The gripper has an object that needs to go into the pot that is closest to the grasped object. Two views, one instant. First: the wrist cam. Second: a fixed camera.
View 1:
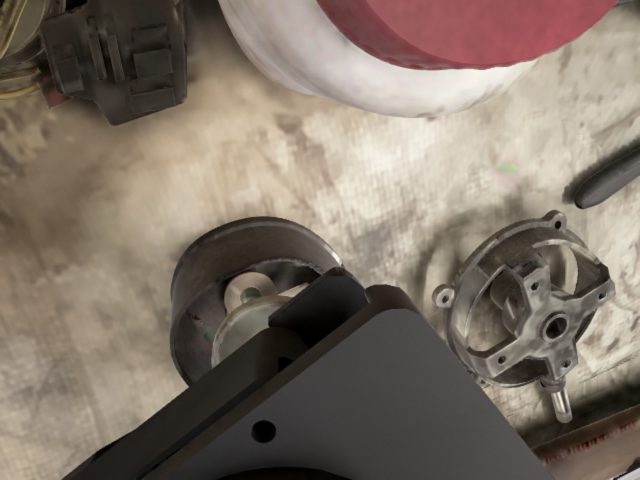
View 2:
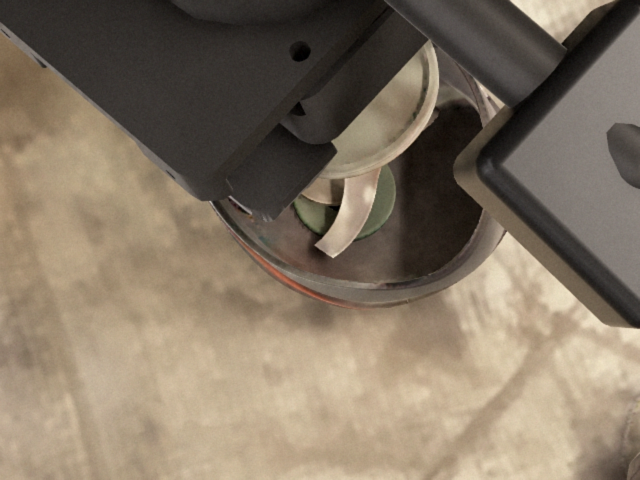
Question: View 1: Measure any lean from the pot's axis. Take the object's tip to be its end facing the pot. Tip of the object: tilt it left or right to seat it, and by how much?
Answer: Left by 9°
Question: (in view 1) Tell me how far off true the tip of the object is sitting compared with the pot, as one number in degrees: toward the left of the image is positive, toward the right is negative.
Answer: -9°
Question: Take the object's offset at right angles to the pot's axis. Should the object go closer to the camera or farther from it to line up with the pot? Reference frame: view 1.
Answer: Farther
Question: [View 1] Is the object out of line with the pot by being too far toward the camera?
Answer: Yes
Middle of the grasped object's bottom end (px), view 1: (274, 351)
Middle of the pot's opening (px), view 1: (267, 346)
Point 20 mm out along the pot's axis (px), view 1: (278, 373)
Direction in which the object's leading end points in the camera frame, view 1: [-0.13, -0.32, 0.94]
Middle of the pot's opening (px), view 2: (348, 150)
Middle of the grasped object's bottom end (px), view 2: (342, 87)
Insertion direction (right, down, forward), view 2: [-0.05, 0.26, 0.96]
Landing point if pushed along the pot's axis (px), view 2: (337, 115)
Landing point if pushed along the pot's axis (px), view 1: (264, 325)
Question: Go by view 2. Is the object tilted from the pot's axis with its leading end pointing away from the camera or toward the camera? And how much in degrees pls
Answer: Away, 3°
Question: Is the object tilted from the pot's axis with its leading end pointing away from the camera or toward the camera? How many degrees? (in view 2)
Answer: Away, 3°
